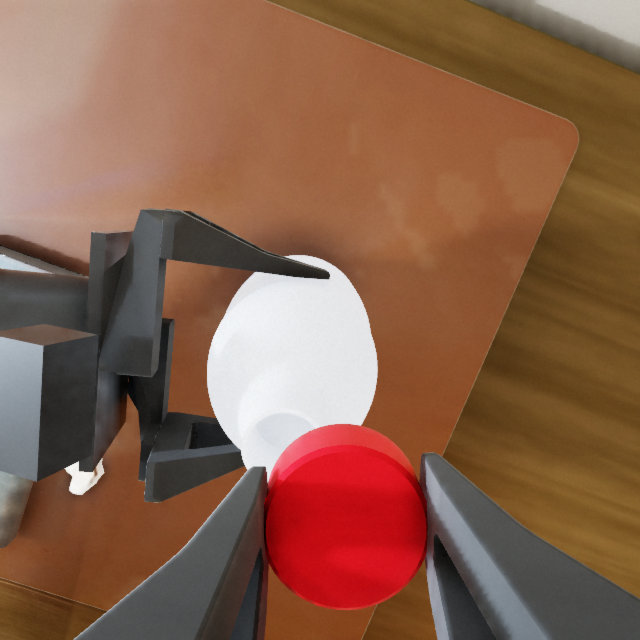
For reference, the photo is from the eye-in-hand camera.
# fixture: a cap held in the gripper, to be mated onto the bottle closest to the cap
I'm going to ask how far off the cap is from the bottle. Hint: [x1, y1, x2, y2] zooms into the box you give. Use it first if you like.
[170, 280, 520, 630]
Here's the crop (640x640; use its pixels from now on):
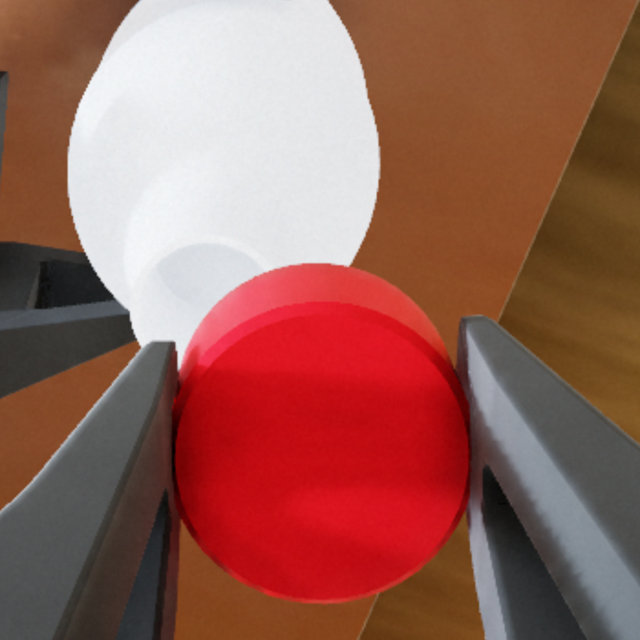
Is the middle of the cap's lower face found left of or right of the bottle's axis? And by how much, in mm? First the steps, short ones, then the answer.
Leading end at (315,398), bottle at (207,309)
Gap along the axis ≈ 49.3 mm
Pushed straight on, it lands at (299,254)
Its miss has a component of 90.6 px right
Scale that way ≈ 6.34 px/mm
Offset = 90.6 / 6.34 = 14.3 mm
=> 14.3 mm right
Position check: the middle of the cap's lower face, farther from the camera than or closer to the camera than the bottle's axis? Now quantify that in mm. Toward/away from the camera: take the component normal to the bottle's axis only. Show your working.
Leading end at (315,398), bottle at (207,309)
Gap along the axis ≈ 49.3 mm
Pushed straight on, it lands at (299,254)
Its miss has a component of 56.2 px closer to the camera
Scale that way ≈ 6.06 px/mm
Offset = 56.2 / 6.06 = 9.3 mm
=> 9.3 mm closer
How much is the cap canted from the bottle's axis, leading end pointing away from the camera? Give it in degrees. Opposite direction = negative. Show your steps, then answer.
Leading end at (315,398)
10 mm back along its center line: (319,435)
If it were straight, that would be at (320,443)
The difference has a component of 8.0 px closer to the camera
At about 9.1 px/mm, that's 8.0 / 9.1 = 0.9 mm
Its tail end leans asin(0.9 / 10) = 5° that way, so its leading end points farther from the camera
=> 5
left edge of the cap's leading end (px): (176,397)
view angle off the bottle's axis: 22°
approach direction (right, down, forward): [-0.01, -0.16, 0.99]
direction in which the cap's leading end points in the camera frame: [0.00, -0.07, 1.00]
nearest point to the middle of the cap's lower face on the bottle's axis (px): (187,475)
